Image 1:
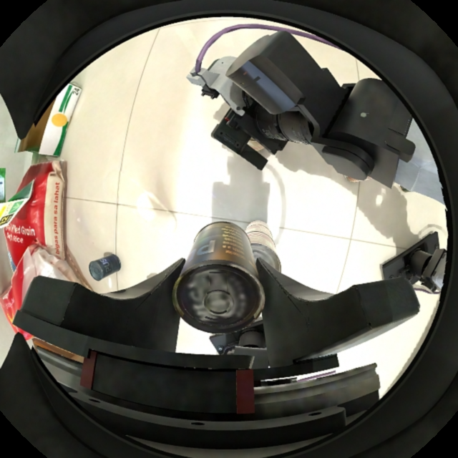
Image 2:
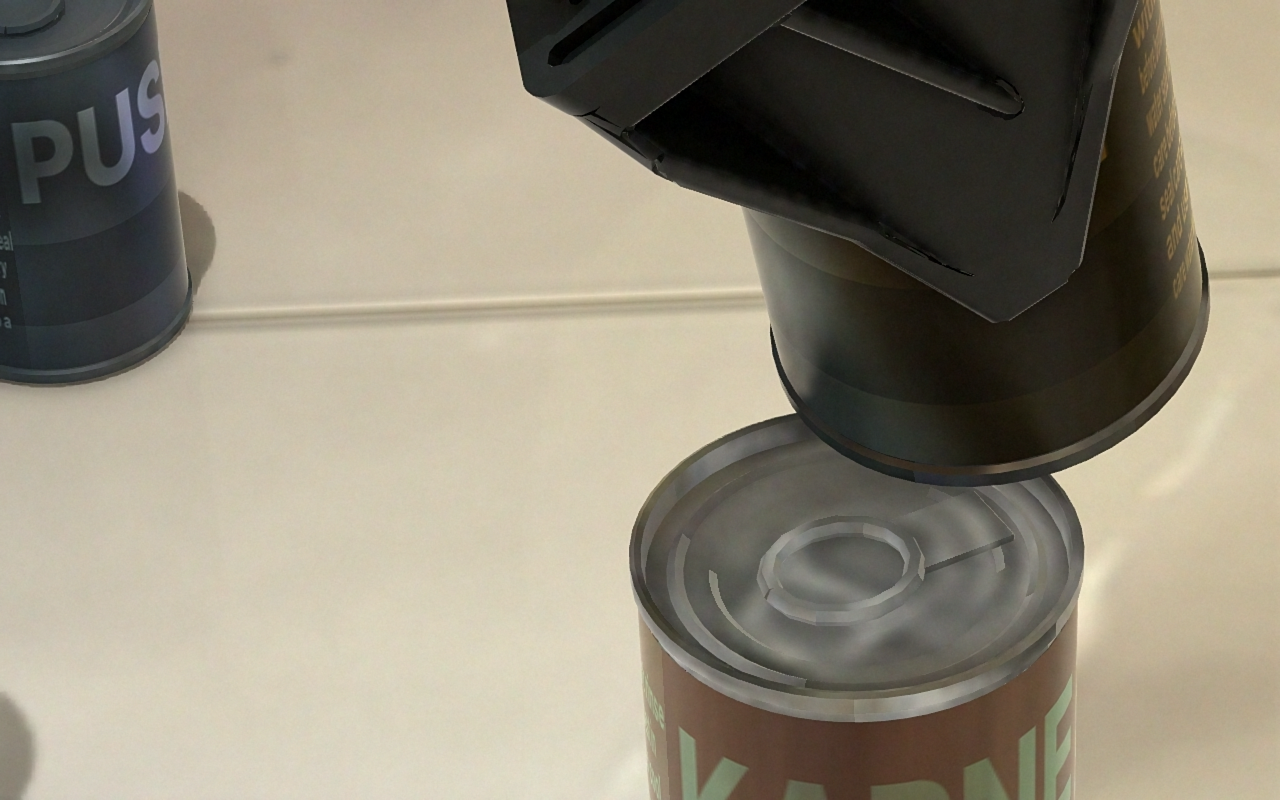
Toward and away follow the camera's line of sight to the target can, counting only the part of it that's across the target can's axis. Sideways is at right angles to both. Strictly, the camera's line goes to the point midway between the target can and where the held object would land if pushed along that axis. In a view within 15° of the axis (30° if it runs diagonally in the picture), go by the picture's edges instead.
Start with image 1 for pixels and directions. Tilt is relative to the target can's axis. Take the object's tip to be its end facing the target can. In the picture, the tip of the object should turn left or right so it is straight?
right
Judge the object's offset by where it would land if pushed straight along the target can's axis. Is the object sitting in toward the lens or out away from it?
in
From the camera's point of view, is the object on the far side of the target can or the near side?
The near side
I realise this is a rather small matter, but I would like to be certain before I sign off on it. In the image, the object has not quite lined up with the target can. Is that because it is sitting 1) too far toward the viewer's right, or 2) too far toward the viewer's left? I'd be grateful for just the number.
2
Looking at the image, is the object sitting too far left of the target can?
Yes
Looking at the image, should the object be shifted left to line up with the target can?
No
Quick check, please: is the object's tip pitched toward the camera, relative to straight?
Yes
